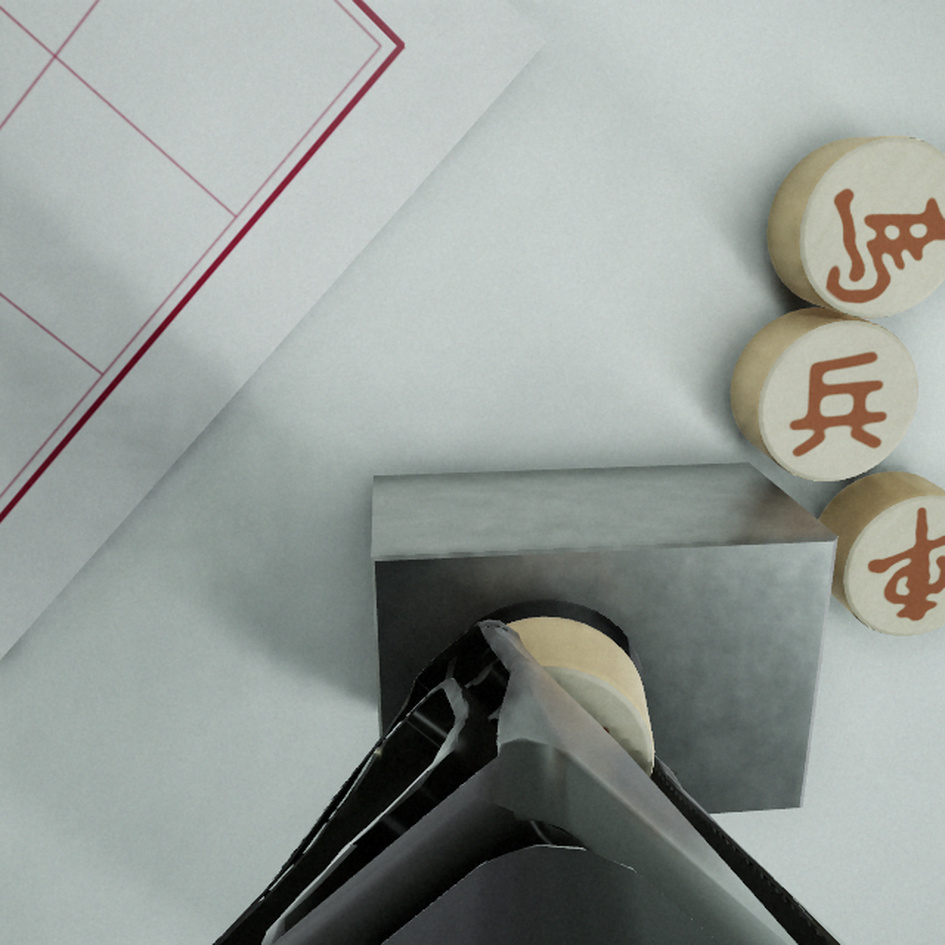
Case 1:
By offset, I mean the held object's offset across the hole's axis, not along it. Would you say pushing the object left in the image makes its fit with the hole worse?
No

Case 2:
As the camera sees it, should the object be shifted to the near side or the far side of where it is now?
the far side

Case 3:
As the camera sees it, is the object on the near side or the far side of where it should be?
the near side

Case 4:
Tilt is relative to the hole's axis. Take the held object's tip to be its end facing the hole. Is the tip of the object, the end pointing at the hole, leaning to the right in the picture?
Yes

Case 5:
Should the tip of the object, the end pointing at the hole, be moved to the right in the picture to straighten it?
No
